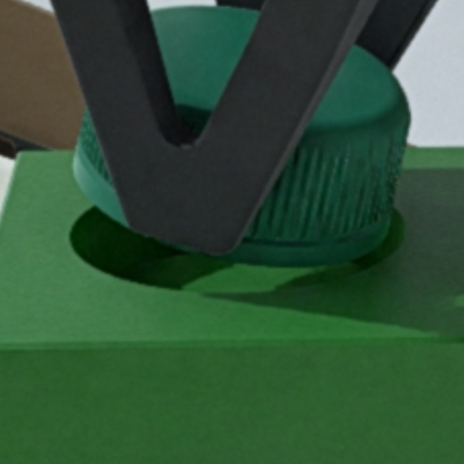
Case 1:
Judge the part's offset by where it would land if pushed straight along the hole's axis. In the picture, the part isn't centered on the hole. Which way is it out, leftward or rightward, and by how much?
Leftward, 0.7 mm
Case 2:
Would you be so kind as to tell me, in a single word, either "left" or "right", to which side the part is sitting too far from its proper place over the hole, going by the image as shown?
left
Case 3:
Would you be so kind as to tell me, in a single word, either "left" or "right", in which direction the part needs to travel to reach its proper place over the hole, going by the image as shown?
right
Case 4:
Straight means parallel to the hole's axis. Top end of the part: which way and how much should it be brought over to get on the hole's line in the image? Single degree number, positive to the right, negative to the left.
-13°
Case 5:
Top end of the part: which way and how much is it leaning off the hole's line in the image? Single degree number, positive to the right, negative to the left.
13°
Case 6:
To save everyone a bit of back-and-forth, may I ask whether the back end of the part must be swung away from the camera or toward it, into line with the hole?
Away
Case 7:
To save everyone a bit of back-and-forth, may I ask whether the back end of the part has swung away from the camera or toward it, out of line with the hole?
Toward
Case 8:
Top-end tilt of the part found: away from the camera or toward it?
The top end is tilted 5° toward the camera.
